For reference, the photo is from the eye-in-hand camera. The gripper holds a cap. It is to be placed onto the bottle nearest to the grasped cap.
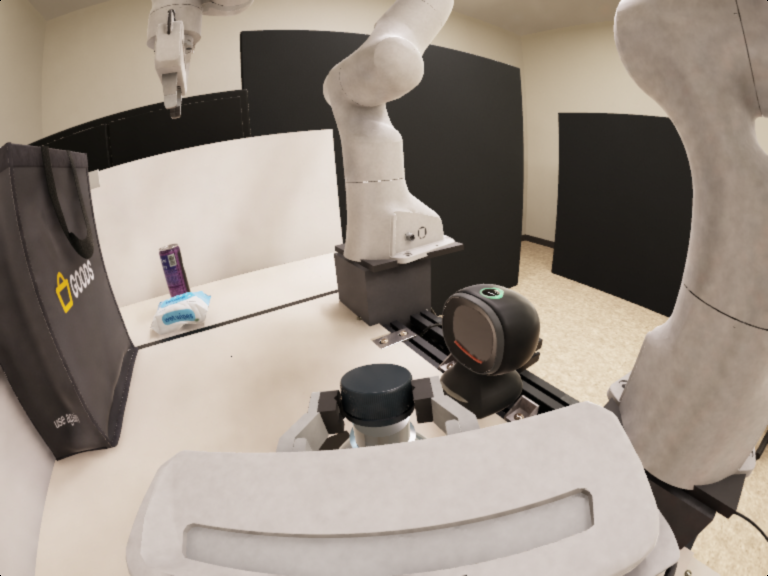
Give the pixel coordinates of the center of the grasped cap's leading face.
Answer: [379, 407]
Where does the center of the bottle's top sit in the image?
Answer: [380, 415]
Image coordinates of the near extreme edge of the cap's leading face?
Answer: [380, 426]
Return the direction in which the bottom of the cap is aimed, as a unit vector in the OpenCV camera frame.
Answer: [0.09, 0.98, 0.16]
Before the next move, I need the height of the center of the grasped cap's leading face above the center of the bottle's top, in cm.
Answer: 0.6 cm
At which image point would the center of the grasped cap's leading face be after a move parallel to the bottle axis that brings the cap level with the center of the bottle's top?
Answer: [379, 415]
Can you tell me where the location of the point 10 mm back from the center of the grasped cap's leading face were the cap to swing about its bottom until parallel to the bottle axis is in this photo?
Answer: [377, 394]
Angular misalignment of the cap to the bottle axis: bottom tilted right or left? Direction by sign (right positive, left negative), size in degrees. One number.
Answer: 1
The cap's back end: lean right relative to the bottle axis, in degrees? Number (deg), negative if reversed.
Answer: -1
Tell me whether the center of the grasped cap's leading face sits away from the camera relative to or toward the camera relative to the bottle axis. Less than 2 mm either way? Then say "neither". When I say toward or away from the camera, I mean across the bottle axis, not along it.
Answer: neither
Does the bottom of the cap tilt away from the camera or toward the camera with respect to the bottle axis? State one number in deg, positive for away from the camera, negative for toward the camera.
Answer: -14
